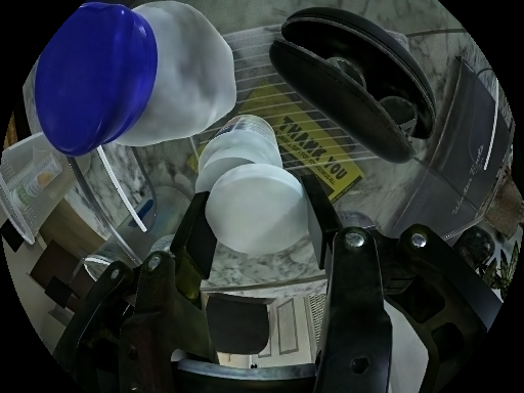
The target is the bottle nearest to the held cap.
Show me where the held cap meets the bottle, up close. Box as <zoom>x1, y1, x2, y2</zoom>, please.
<zoom>110, 120, 340, 350</zoom>
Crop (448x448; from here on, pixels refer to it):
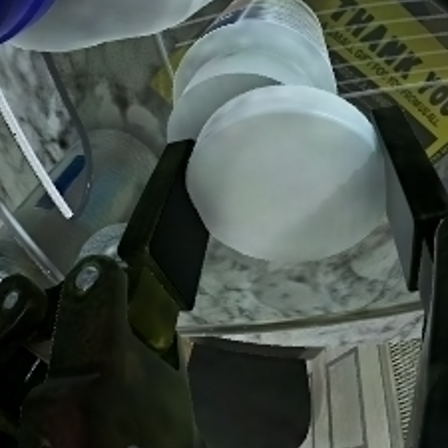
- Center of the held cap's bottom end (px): (288, 171)
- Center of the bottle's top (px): (244, 148)
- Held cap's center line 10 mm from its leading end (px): (287, 199)
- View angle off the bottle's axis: 36°
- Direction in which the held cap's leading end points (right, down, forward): [0.01, -0.58, 0.82]
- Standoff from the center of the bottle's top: 4.5 mm
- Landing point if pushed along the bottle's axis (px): (288, 160)
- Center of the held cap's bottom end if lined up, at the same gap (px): (241, 159)

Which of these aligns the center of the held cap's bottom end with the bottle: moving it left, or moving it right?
Left

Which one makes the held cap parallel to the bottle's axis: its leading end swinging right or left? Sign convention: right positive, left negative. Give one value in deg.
-1

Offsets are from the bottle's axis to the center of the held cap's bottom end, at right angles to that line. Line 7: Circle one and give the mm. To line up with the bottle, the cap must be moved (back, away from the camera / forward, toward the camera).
Forward, toward the camera, 2.1 mm

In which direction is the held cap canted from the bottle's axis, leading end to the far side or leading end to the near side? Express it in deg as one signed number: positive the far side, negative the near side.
0
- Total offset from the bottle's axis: 11.8 mm
